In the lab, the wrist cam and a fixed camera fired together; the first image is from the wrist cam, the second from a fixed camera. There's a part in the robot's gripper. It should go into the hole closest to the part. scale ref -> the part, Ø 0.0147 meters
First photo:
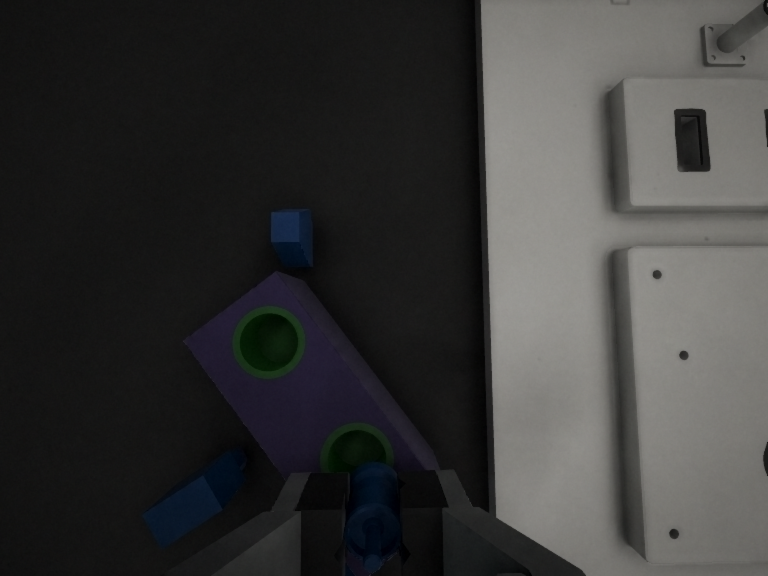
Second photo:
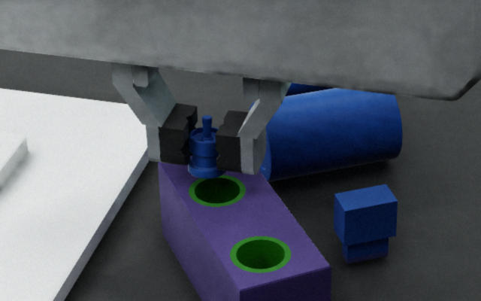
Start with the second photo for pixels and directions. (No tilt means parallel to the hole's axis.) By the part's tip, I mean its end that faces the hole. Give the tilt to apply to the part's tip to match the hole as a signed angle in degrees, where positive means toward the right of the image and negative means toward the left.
+1.7°

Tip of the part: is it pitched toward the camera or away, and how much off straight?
Toward, 5.3°

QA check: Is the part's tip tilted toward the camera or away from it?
The tip is tilted 5.3° toward the camera.

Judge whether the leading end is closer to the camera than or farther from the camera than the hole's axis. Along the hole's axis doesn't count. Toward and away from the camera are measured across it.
Farther

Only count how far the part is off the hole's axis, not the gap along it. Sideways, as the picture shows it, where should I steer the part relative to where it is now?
Further right

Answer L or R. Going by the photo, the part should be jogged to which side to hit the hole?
R
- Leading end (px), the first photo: [373, 486]
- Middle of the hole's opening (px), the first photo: [357, 460]
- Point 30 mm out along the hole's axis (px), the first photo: [345, 539]
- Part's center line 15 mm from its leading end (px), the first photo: [372, 533]
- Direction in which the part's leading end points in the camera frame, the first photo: [-0.02, -0.03, 1.00]
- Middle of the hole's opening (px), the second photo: [217, 190]
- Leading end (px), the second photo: [207, 170]
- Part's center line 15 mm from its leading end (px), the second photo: [207, 134]
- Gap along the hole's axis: 5.5 mm
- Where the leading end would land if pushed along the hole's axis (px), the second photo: [207, 182]
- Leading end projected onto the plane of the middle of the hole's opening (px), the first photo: [374, 475]

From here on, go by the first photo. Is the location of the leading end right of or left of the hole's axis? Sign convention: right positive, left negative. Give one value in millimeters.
+5.4

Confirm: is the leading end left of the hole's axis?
No

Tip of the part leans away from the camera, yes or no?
No

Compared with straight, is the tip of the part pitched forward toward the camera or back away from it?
The tip is pitched forward toward the camera.
